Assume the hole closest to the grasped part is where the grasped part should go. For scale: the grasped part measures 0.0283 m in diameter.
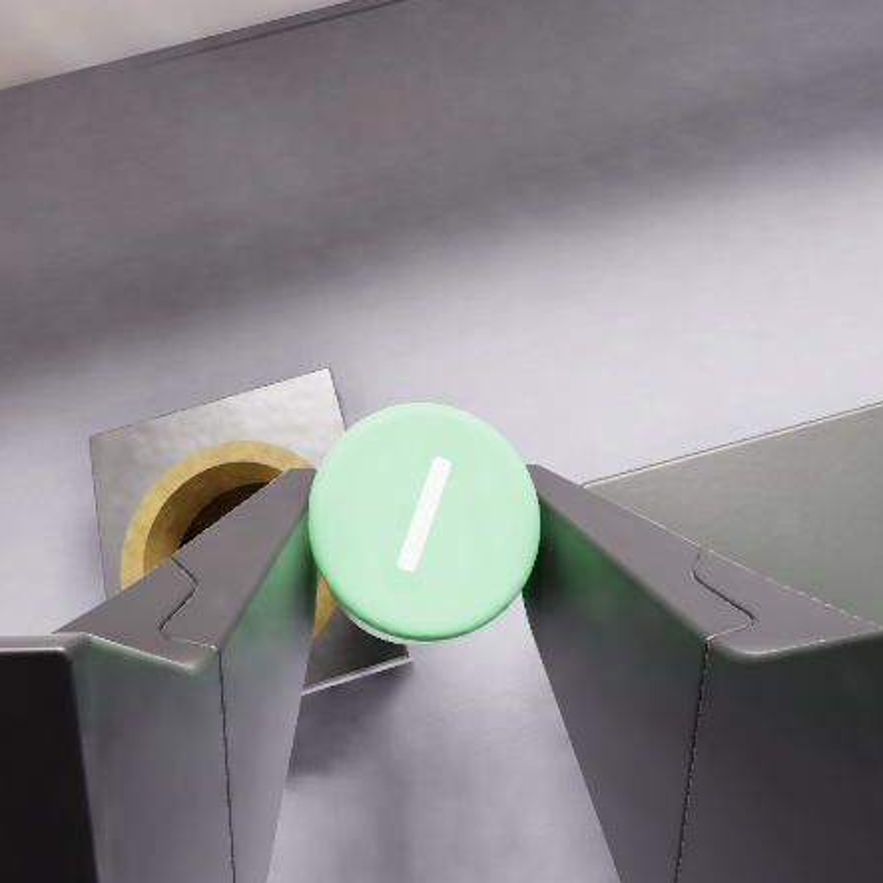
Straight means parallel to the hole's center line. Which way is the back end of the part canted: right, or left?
It's canted right.

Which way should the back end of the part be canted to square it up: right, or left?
It should be canted left.

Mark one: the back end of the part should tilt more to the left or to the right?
left

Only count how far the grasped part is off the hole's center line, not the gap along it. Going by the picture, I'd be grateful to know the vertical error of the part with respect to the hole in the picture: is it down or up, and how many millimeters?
Down, 1 mm

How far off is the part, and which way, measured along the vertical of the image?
1 mm toward the bottom

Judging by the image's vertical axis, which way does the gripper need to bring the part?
Up

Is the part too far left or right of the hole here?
right

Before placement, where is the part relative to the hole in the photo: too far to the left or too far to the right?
It's too far to the right.
